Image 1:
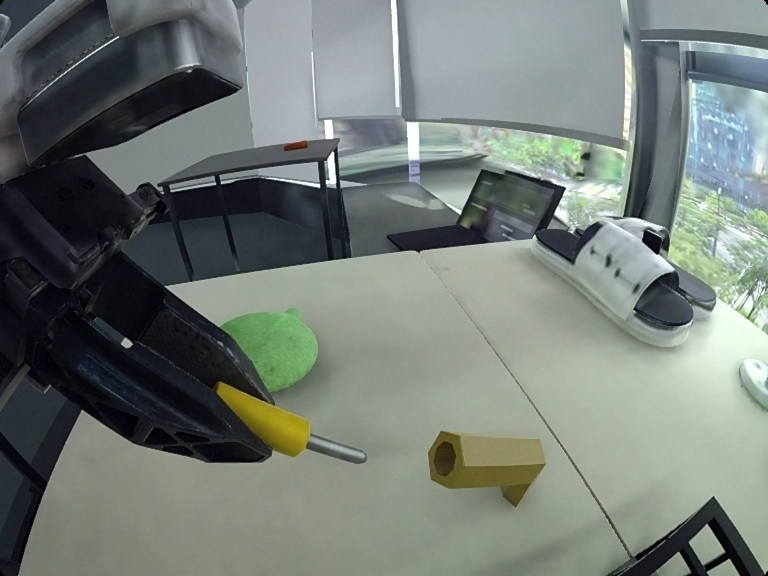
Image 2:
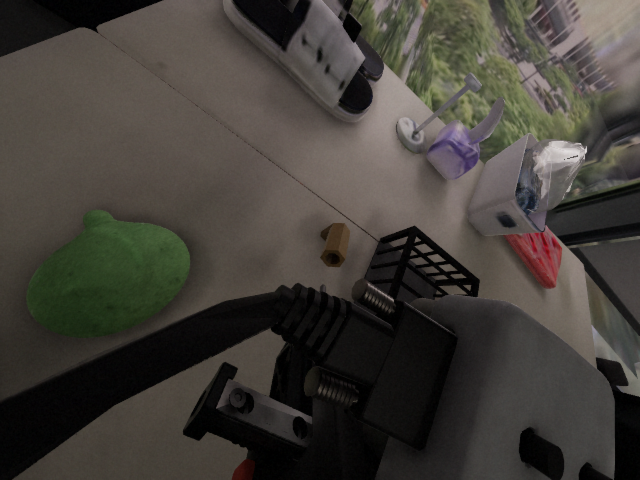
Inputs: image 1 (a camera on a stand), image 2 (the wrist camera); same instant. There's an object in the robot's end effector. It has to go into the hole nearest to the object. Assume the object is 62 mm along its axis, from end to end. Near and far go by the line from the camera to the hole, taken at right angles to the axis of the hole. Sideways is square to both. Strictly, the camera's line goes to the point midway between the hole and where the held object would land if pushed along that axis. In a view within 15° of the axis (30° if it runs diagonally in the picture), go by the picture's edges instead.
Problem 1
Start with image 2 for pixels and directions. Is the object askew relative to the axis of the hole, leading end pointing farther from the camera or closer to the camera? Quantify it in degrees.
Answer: 12.5° farther
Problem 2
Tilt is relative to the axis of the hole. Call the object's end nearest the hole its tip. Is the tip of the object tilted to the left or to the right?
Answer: The tip is tilted to the left.
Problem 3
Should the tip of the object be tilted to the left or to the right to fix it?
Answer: The tip should be tilted to the right.
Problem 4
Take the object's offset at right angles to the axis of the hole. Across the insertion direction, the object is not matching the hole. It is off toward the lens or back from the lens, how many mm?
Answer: Back from the lens, 4.0 mm.
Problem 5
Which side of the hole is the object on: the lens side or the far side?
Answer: the far side
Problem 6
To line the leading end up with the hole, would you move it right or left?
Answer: right
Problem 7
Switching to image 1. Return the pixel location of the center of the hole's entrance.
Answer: (444, 458)
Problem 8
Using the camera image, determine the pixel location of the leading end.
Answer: (364, 458)
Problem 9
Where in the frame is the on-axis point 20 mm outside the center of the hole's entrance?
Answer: (403, 456)
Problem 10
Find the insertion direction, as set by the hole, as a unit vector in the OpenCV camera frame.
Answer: [0.89, 0.30, 0.34]
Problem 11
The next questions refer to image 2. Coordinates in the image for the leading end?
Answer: (323, 285)
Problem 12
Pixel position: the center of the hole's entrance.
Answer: (332, 258)
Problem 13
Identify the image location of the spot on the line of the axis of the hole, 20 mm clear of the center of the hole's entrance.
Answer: (329, 272)
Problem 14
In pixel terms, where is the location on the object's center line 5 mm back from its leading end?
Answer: (322, 289)
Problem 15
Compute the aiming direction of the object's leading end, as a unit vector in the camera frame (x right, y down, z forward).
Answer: [0.07, -0.42, 0.90]
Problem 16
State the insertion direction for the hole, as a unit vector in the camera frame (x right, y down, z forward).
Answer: [0.22, -0.58, 0.79]
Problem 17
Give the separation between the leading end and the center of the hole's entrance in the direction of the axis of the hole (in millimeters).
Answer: 34.9
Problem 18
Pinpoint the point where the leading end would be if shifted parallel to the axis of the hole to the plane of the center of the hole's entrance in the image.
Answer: (329, 261)
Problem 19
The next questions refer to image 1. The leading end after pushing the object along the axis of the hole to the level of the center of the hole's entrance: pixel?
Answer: (438, 464)
